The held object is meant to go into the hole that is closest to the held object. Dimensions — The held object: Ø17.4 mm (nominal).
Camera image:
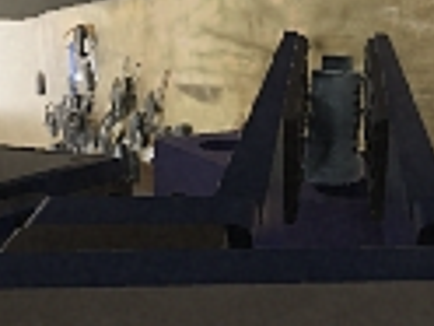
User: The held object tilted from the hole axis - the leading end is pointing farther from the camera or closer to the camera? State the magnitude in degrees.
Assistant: 2 degrees farther
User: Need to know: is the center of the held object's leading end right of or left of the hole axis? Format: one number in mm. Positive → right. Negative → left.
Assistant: -5.1
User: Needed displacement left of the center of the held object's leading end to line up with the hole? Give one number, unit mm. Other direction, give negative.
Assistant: -5.1
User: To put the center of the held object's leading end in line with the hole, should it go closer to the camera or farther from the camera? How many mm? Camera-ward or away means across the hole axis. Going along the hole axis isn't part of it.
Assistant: Can't tell exactly from this view: probably between 15.0 mm closer and 1.0 mm closer. A closer look or another angle would help.
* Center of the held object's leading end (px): (331, 175)
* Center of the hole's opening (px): (349, 187)
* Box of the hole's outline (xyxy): [313, 177, 384, 198]
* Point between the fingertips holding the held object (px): (336, 78)
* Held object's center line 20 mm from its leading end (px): (335, 104)
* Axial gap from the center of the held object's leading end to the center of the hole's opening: 0.7 mm
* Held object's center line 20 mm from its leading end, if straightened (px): (335, 104)
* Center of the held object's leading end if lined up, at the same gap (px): (349, 184)
